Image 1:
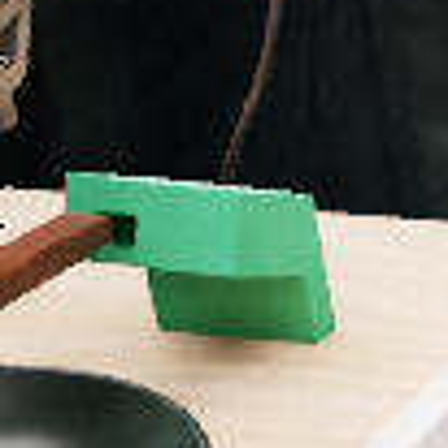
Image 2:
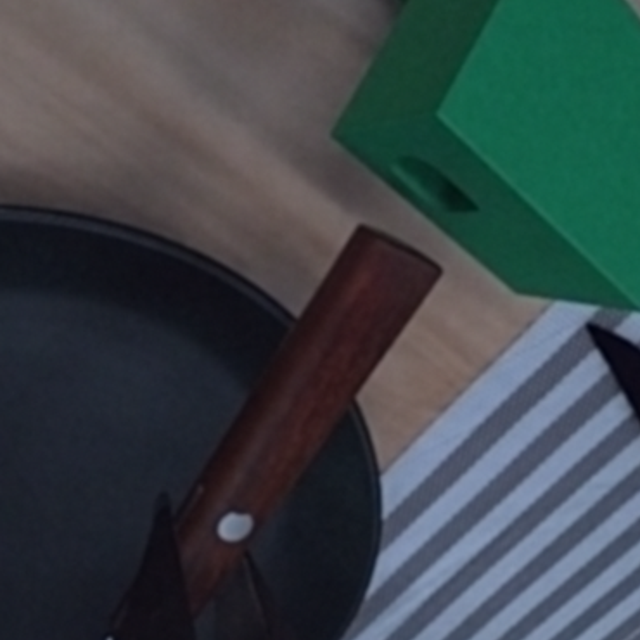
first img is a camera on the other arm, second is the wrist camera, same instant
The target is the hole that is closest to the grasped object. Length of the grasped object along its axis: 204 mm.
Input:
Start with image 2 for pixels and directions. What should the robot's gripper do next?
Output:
Swing the grasped object's back end 5.0 degrees right and 20.3 degrees to the near side, pivoting on its leading end. Then push it straight in.
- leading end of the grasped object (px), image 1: (85, 227)
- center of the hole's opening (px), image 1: (111, 229)
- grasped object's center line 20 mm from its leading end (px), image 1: (48, 248)
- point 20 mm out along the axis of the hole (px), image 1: (67, 228)
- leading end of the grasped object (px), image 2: (401, 240)
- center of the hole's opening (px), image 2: (430, 185)
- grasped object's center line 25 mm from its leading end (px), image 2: (326, 354)
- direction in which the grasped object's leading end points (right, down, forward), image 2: [0.51, -0.84, -0.18]
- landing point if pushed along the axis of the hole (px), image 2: (432, 184)
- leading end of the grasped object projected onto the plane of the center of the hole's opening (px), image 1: (111, 227)
